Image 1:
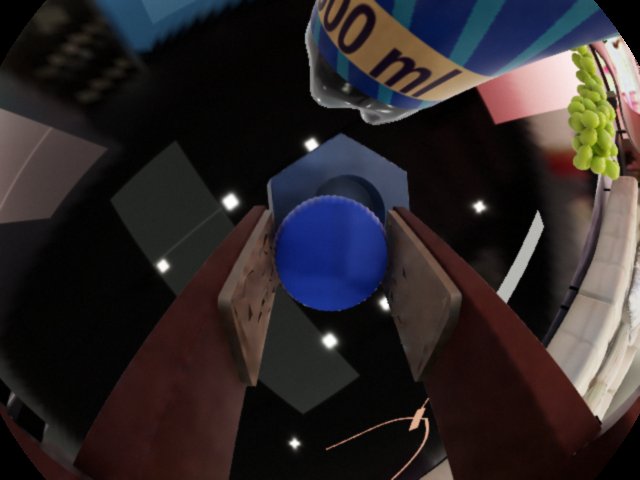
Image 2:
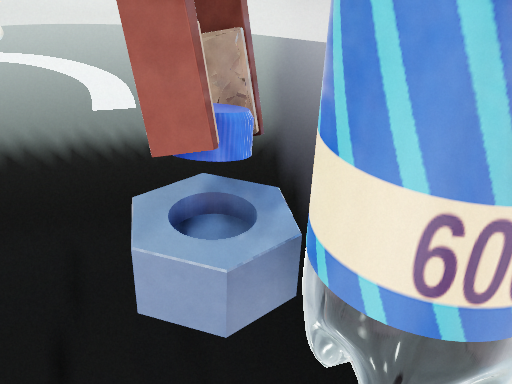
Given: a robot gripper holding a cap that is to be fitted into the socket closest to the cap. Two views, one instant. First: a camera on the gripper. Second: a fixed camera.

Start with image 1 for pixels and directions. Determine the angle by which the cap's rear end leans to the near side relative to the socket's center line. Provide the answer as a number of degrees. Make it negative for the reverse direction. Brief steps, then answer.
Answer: Leading end at (328,245)
10 mm back along its center line: (331,254)
If it were straight, that would be at (339,251)
The difference has a component of 7.3 px to the near side
At about 3.58 px/mm, that's 7.3 / 3.58 = 2.0 mm
Its rear end leans asin(2.0 / 10) = 12° that way, so its leading end points to the far side
Answer: 12
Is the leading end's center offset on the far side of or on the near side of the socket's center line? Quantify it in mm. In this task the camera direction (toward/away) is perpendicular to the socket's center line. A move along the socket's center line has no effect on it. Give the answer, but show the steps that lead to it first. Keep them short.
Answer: Image 1: leading end at (328,245), socket at (349,215)
Image 2: leading end at (209,152), socket at (213,214)
Let g be the gap along the axis, d the offset away from image 1's camera, and s the offset downward in image 1
s ≈ 11.4 mm
In image 1 it looks -5.2 mm out along the axis: 0.36 g + 0.92 d - 0.15 s = -5.2
In image 2 it looks 22.3 mm out along the axis: 0.85 g - 0.39 d + 0.36 s = 22.3
Solving: g = 16.7 mm, d = -10.3 mm
Answer: Near side, 10.3 mm
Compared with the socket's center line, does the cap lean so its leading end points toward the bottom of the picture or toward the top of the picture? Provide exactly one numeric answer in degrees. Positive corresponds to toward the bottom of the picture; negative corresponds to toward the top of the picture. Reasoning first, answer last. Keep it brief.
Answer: Leading end at (328,245)
10 mm back along its center line: (331,254)
If it were straight, that would be at (339,251)
The difference has a component of 4.7 px toward the bottom of the picture
At about 3.79 px/mm, that's 4.7 / 3.79 = 1.2 mm
Its rear end leans asin(1.2 / 10) = 7° that way, so its leading end points toward the top of the picture
Answer: -7
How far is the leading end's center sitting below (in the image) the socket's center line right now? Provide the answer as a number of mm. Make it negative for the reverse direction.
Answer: 11.4
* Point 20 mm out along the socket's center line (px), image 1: (373,218)
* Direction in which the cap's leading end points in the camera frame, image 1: [-0.02, -0.20, 0.98]
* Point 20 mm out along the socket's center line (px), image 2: (212,162)
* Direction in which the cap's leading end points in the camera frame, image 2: [-0.07, 0.96, 0.27]
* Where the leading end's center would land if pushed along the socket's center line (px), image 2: (209,192)
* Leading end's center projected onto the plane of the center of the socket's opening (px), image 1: (315,238)
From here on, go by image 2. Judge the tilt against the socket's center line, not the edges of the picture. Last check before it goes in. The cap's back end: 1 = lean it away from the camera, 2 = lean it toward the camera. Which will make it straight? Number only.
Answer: 2
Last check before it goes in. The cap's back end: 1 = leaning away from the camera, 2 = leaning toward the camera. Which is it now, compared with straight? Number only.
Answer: 1
